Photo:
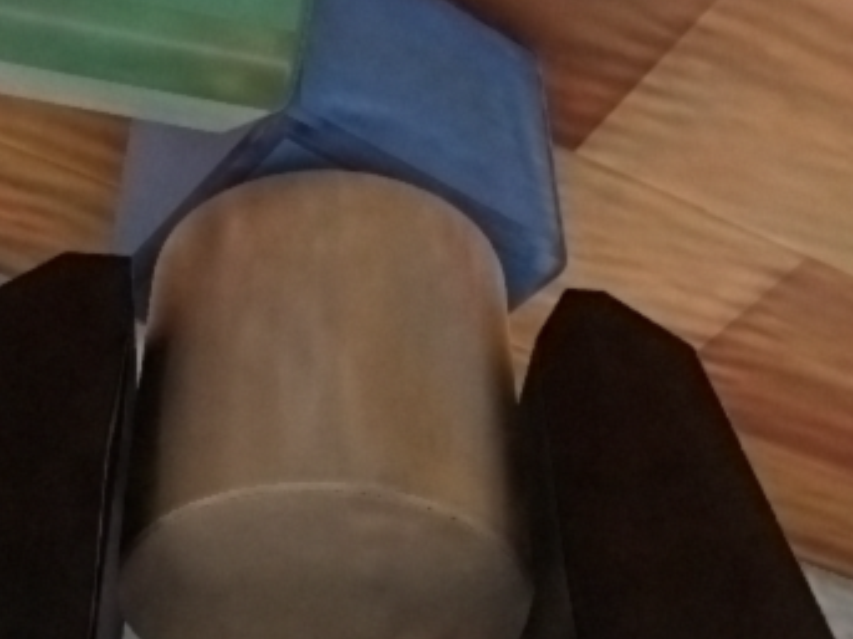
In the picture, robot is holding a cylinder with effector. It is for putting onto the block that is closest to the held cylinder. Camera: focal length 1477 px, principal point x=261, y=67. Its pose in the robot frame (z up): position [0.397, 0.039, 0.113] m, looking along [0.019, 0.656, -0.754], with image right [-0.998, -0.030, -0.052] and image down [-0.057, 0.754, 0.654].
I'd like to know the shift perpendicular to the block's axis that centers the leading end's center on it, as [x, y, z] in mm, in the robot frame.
[-0.2, 2.3, 0.0]
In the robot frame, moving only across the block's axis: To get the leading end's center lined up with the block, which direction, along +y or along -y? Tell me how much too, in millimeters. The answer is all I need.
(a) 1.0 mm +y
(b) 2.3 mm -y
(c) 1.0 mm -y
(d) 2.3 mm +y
d
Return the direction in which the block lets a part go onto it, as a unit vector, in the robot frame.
[0.00, 0.00, -1.00]
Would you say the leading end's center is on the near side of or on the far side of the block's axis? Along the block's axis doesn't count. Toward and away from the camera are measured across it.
Near side
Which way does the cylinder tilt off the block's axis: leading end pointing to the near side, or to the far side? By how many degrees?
0°
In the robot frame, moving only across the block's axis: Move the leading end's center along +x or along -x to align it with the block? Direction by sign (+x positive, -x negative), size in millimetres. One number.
-0.2
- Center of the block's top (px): x=329, y=290
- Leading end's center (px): x=328, y=288
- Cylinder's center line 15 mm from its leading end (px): x=325, y=440
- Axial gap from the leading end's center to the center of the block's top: 1.9 mm
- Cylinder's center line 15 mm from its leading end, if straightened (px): x=324, y=439
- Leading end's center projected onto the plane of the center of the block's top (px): x=328, y=271
